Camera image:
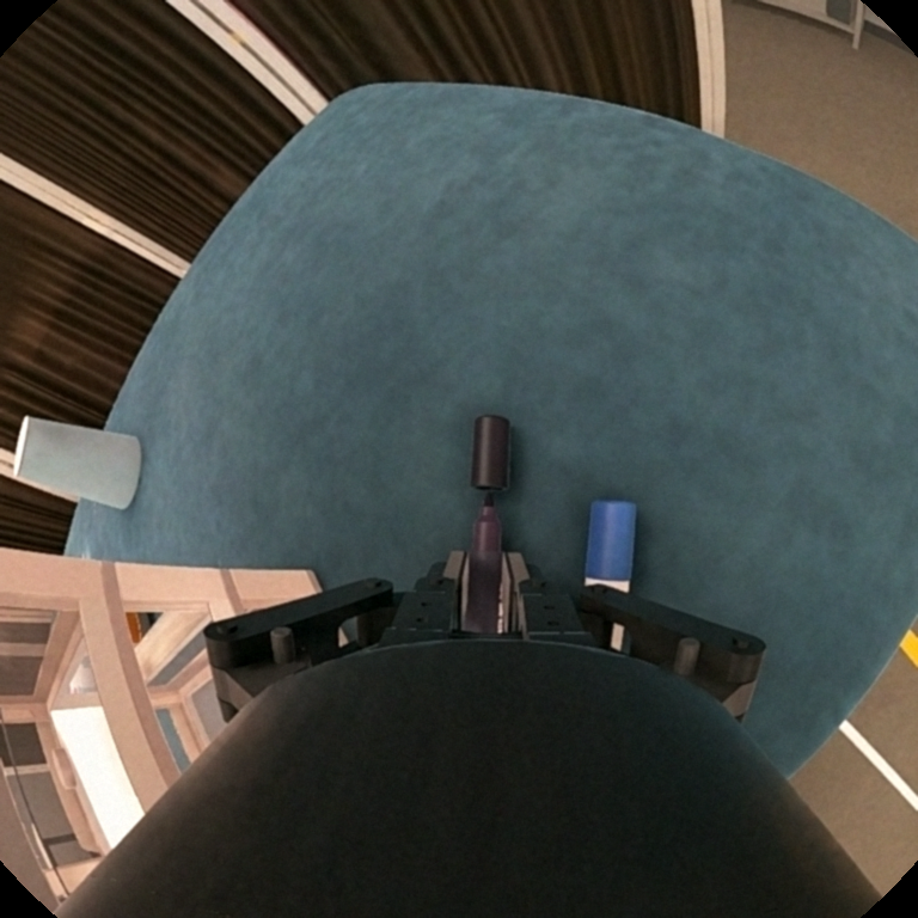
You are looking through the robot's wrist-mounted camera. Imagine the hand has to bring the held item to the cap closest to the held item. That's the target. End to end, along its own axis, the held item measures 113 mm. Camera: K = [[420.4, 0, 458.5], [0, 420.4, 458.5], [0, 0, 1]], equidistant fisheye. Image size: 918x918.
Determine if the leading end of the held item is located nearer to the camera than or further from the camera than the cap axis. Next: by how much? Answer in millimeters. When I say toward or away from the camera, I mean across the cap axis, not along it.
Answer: Can't tell exactly from this view: somewhere between 17.0 mm nearer and 0.0 mm. A closer look or another angle would help.
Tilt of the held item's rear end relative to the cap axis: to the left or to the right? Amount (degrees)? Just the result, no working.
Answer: 0°
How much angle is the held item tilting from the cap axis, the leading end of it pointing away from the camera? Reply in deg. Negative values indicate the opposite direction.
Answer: +4
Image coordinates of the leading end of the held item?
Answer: (489, 493)
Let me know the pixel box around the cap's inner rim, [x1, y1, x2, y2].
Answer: [475, 486, 503, 490]
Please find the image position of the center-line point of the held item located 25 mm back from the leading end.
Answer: (486, 550)
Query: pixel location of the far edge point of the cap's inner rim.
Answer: (489, 490)
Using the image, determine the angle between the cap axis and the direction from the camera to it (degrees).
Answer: 82
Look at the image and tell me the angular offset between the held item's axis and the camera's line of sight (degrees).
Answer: 79
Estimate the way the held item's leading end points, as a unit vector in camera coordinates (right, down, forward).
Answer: [0.06, -0.96, 0.27]
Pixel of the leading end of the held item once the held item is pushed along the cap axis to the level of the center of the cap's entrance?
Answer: (489, 486)
